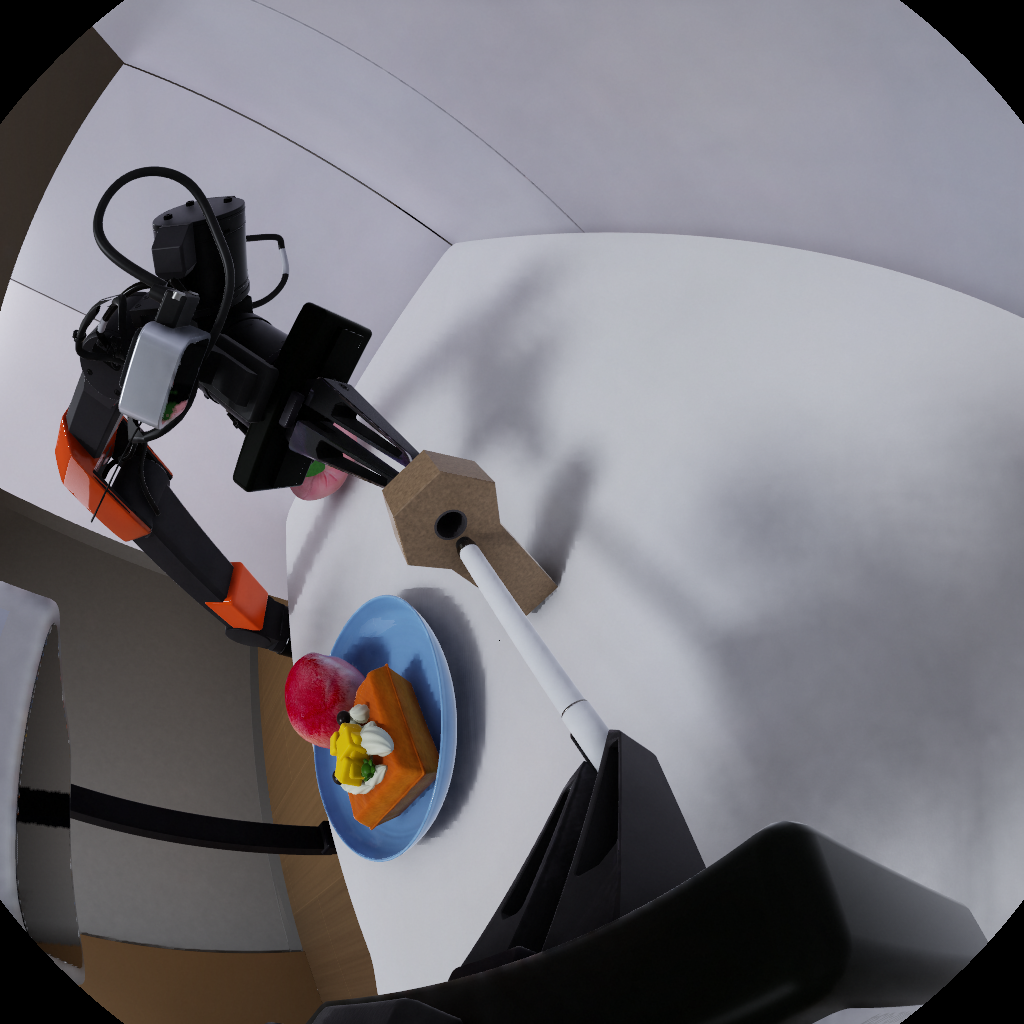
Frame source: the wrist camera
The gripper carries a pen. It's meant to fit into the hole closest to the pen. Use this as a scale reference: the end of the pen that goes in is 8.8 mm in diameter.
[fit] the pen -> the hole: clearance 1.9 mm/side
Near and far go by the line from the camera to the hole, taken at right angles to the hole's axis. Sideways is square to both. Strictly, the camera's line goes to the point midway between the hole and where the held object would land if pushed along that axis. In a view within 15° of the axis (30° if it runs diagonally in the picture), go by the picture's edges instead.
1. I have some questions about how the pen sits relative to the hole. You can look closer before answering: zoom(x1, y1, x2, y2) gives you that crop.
zoom(400, 500, 500, 600)
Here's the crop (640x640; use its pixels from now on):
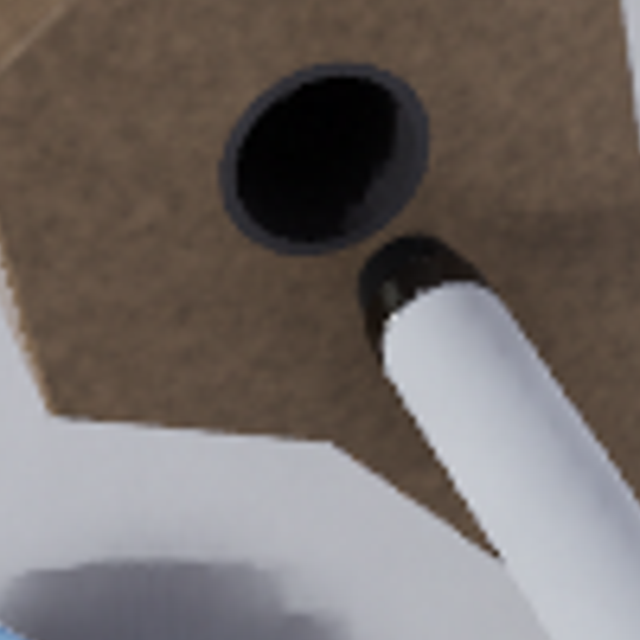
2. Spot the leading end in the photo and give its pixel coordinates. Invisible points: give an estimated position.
[396, 262]
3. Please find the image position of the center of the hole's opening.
[326, 160]
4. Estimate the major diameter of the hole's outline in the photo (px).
191
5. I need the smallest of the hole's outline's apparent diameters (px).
153
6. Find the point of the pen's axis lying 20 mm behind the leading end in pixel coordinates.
[510, 439]
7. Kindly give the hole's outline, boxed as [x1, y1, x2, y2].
[235, 75, 415, 242]
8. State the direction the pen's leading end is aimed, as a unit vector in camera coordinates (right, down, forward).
[-0.43, -0.49, 0.75]
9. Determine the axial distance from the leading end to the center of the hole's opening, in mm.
3
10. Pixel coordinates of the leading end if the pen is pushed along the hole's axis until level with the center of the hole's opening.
[379, 236]
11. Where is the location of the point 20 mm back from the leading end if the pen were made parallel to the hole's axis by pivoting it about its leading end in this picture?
[510, 433]
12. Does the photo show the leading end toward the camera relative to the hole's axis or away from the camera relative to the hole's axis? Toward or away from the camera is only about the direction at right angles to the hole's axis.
away
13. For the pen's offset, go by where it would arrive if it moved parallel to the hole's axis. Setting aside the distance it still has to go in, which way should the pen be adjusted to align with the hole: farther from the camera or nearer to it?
Nearer
